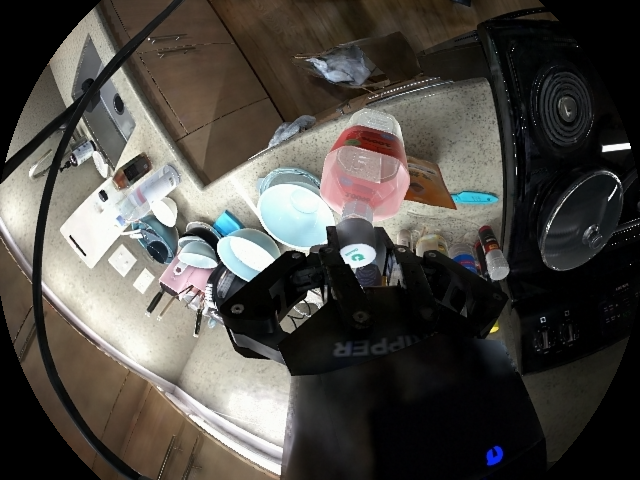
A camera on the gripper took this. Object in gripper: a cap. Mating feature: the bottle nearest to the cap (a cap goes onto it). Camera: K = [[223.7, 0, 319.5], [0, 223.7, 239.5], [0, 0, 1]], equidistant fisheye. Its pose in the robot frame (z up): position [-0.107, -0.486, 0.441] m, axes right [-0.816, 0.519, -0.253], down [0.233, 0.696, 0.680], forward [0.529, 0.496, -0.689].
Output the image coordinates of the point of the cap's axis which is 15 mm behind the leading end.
[355, 247]
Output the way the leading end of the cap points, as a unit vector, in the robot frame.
[0.17, -0.20, -0.96]
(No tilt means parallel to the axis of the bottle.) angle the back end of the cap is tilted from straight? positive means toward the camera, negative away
-4°
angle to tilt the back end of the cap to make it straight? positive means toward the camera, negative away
+4°
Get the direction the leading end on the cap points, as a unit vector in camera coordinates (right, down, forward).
[0.00, -0.75, 0.66]
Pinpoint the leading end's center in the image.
[353, 232]
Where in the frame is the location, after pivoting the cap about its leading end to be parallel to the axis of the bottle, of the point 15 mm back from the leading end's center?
[350, 246]
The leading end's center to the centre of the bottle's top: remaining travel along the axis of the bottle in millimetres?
7.3 mm
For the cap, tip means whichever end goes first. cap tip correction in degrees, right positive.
15
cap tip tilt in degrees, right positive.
-15
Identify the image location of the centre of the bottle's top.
[354, 226]
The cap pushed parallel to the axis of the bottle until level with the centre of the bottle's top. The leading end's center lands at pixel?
[354, 226]
